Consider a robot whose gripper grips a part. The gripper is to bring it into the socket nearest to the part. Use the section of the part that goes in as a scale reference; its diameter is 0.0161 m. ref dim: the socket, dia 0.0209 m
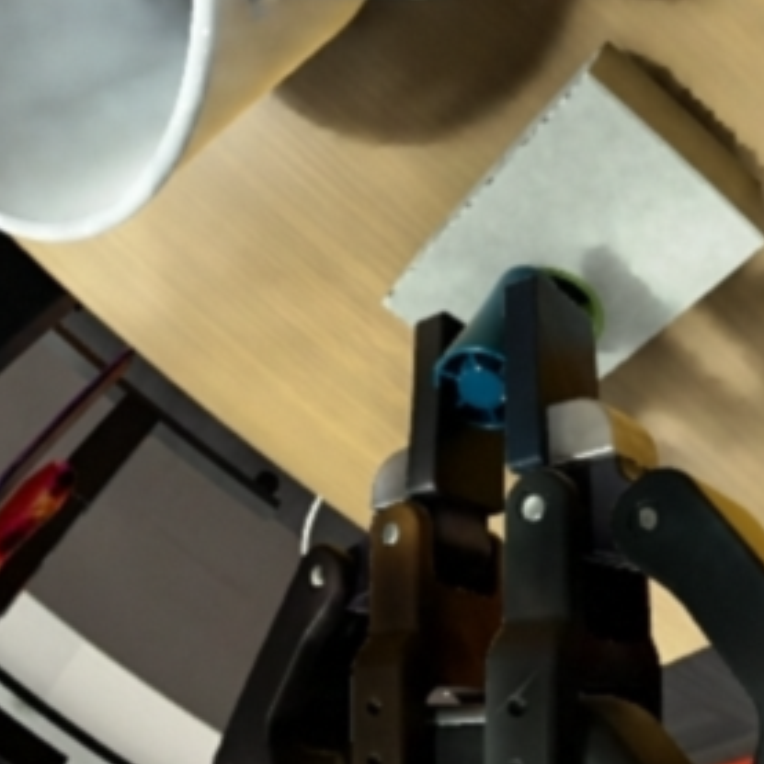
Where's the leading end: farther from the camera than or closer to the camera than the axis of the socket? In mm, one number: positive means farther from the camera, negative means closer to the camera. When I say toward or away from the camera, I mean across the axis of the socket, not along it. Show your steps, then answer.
Leading end at (527, 292), socket at (550, 315)
Gap along the axis ≈ 2.5 mm
Pushed straight in, it lands at (530, 287)
Its miss has a component of 19.4 px closer to the camera
Scale that way ≈ 3.75 px/mm
Offset = 19.4 / 3.75 = 5.2 mm
So: -5.2
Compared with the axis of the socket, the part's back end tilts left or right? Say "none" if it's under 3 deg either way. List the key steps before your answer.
Leading end at (527, 292)
30 mm back along its center line: (489, 373)
If it were straight, that would be at (492, 374)
The difference has a component of 3.4 px left
At about 5.4 px/mm, that's 3.4 / 5.4 = 0.6 mm
Its back end leans asin(0.6 / 30) = 1° that way, so its leading end points right
So: none
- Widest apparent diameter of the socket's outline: 93 px
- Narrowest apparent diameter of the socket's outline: 77 px
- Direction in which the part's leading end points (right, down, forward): [0.24, -0.51, 0.82]
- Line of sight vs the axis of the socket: 34 deg
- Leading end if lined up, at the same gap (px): (547, 321)
